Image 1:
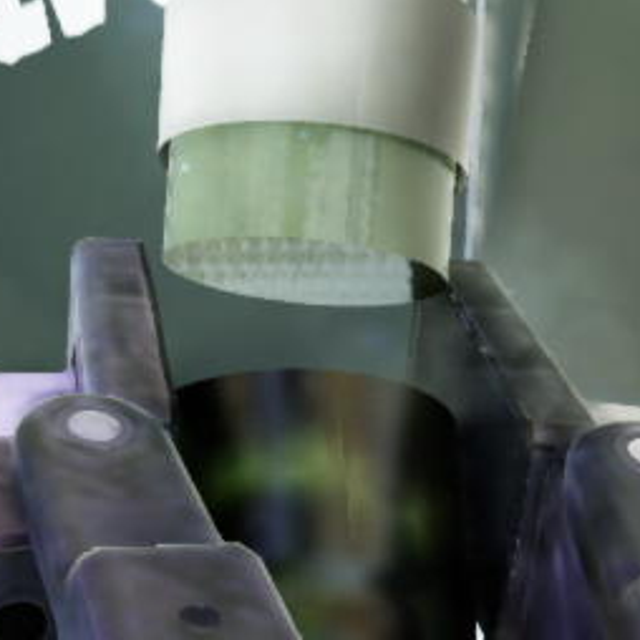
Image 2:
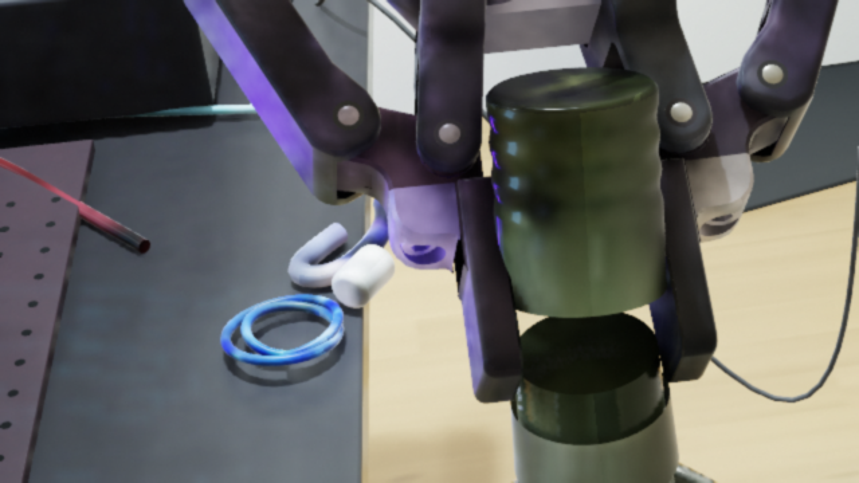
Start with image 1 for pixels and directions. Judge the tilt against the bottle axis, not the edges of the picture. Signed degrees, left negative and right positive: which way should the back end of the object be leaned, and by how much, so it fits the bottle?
-7°
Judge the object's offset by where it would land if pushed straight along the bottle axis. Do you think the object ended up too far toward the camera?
No
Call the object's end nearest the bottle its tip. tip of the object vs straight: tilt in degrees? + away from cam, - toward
+14°
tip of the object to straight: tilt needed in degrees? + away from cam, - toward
-14°
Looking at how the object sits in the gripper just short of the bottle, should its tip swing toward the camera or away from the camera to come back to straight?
Its tip should swing 14° toward the camera.
